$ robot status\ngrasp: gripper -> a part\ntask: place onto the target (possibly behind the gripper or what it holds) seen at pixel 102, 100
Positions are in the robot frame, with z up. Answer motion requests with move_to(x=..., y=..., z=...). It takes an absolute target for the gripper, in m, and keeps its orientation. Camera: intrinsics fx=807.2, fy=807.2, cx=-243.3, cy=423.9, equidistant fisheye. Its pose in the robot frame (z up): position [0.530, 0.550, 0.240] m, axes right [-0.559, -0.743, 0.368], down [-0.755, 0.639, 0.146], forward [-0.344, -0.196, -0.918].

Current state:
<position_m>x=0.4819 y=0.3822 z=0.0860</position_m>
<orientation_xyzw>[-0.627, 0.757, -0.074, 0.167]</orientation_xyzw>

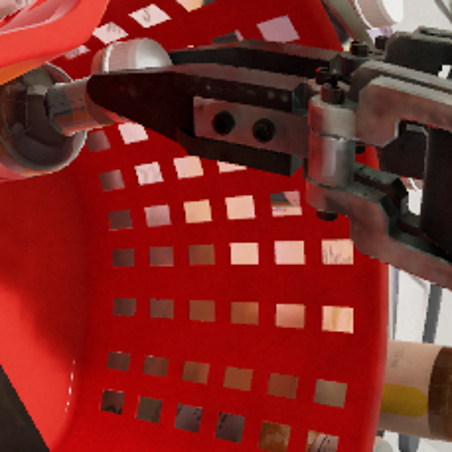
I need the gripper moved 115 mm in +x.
move_to(x=0.5969, y=0.3822, z=0.0860)
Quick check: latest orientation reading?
[-0.627, 0.757, -0.074, 0.167]
